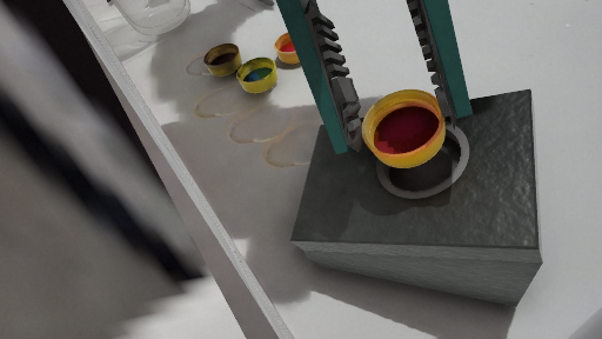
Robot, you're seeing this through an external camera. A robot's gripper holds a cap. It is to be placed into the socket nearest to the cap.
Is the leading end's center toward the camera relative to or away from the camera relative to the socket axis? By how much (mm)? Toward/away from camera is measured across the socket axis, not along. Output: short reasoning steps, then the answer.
Leading end at (407, 138), socket at (419, 157)
Gap along the axis ≈ 9.8 mm
Pushed straight in, it lands at (416, 153)
Its miss has a component of 4.9 px away from the camera
Scale that way ≈ 2.2 px/mm
Offset = 4.9 / 2.2 = 2.2 mm
Final answer: 2.2 mm away
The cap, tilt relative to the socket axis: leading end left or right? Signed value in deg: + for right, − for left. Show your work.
Leading end at (407, 138)
10 mm back along its center line: (401, 121)
If it were straight, that would be at (397, 121)
The difference has a component of 2.7 px right
At about 3.17 px/mm, that's 2.7 / 3.17 = 0.9 mm
Its tail end leans asin(0.9 / 10) = 5° that way, so its leading end points left
Final answer: -5
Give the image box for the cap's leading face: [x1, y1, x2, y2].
[372, 108, 445, 169]
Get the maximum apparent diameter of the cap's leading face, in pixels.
75
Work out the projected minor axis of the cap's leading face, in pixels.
58
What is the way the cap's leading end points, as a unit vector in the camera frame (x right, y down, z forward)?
[0.44, 0.47, 0.76]
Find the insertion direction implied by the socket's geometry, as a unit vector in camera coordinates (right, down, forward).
[0.53, 0.50, 0.68]
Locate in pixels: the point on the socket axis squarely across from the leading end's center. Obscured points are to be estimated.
(410, 142)
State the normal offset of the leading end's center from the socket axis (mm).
2.2
